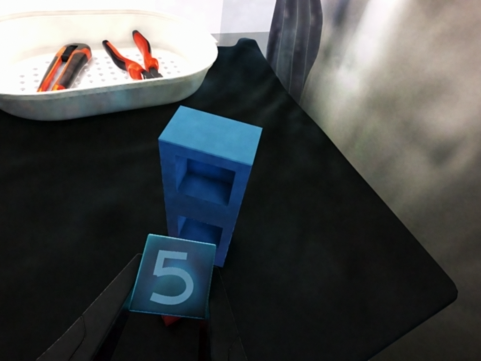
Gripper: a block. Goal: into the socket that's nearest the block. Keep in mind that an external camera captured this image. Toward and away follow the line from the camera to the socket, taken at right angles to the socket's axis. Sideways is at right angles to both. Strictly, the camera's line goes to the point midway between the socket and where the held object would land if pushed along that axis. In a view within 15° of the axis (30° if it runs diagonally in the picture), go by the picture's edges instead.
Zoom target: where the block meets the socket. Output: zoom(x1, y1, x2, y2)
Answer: zoom(10, 101, 270, 361)
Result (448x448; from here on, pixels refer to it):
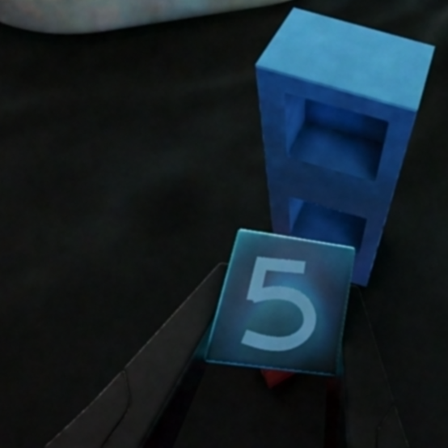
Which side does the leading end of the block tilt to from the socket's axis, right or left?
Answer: Left
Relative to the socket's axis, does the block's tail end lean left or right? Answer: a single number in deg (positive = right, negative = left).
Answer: 11
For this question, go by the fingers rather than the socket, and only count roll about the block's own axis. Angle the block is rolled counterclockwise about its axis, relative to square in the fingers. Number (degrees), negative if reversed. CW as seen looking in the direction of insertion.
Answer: -1
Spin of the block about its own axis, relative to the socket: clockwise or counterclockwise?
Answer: Clockwise
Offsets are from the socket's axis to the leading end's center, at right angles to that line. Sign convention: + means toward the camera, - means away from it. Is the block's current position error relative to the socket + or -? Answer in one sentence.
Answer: The error is -.
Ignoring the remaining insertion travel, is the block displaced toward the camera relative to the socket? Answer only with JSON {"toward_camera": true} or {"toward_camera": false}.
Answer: {"toward_camera": false}
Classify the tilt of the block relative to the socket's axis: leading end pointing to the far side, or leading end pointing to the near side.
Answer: Near side
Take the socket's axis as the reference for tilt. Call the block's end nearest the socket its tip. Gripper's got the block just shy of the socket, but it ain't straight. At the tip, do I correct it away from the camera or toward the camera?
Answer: Away
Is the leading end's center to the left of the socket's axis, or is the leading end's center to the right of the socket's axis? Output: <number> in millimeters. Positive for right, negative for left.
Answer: 1.8
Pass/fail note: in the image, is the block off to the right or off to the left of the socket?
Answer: Off to the right
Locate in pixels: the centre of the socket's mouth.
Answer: [333, 140]
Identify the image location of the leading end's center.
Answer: [295, 248]
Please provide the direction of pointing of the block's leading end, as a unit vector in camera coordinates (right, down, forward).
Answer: [0.11, -0.90, 0.43]
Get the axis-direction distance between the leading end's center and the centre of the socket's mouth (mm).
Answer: 35.5 mm
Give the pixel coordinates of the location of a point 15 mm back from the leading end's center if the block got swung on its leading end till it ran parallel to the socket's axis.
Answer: [274, 299]
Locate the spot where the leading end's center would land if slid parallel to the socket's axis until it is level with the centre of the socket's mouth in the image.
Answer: [334, 153]
